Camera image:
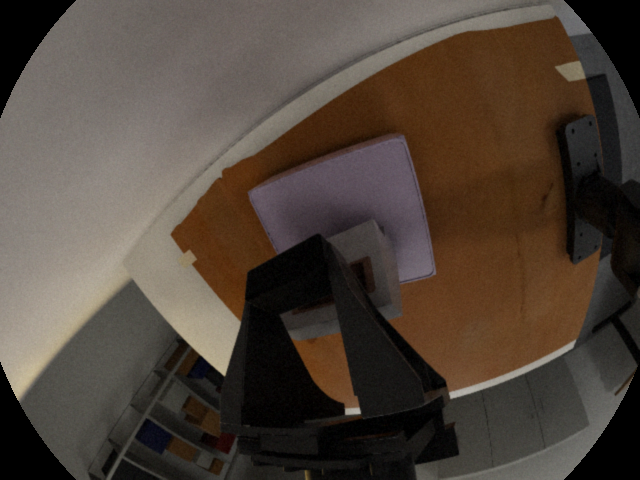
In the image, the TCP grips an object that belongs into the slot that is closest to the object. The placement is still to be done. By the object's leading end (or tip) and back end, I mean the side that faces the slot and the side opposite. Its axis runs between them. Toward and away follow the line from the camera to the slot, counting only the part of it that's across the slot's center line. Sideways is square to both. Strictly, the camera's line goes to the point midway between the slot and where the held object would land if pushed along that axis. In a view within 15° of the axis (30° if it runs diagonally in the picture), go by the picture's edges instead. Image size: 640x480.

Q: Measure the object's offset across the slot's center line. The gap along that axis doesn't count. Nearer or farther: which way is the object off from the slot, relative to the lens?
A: Nearer
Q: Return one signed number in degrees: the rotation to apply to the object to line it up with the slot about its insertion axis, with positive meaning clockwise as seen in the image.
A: 5
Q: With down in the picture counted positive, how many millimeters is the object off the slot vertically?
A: 8 mm
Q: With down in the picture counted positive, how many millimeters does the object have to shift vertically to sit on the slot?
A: -8 mm
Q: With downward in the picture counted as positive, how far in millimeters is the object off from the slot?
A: +8 mm
